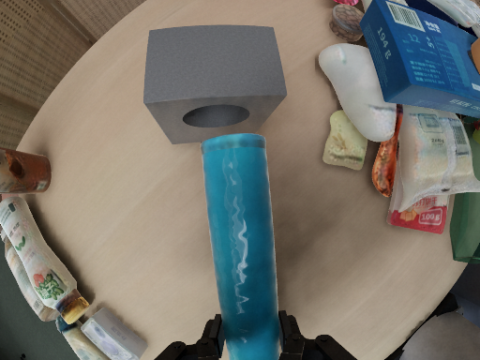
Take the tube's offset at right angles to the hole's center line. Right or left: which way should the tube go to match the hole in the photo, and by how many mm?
Left, 10 mm
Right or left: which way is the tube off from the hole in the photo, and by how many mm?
Right, 10 mm
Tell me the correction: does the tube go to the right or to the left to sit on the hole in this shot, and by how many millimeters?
To the left, 10 millimeters
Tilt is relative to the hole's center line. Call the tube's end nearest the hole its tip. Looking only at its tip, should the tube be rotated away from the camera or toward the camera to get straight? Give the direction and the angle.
Away from the camera, 1.7°
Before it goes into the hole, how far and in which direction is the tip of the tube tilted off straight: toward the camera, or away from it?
1.7° toward the camera
